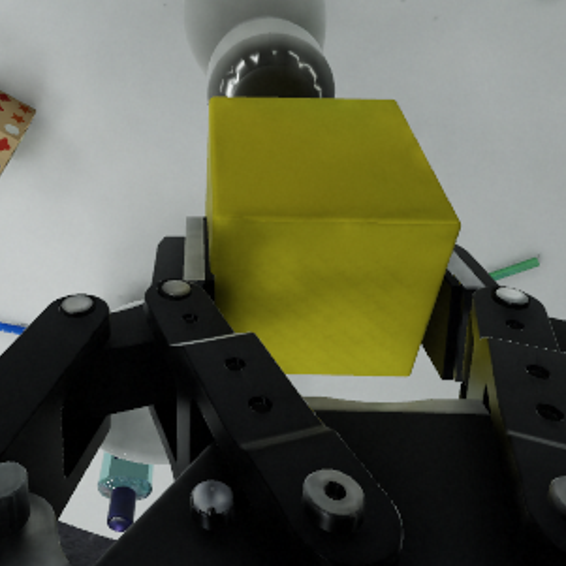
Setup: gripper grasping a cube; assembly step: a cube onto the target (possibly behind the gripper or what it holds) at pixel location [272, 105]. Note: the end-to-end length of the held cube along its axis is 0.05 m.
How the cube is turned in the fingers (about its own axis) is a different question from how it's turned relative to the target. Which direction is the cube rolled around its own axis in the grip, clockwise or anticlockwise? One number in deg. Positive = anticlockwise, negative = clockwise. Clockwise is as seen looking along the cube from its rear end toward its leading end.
-1
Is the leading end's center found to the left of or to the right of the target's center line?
right
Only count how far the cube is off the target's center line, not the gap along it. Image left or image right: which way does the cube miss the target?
Image right
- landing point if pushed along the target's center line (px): (282, 124)
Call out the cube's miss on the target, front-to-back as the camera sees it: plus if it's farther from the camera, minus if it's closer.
+7.4 mm
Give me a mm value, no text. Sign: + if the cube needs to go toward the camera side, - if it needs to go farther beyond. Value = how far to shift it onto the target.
7.4
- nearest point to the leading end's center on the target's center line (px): (282, 149)
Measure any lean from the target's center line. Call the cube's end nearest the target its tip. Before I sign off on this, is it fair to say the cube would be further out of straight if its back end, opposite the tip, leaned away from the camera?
Yes
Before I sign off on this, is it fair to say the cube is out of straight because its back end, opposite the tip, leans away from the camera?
Yes
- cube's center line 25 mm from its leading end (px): (305, 229)
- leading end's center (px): (293, 170)
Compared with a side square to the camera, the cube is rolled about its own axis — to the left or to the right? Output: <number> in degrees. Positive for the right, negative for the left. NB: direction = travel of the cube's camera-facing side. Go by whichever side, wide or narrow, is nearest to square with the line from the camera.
15
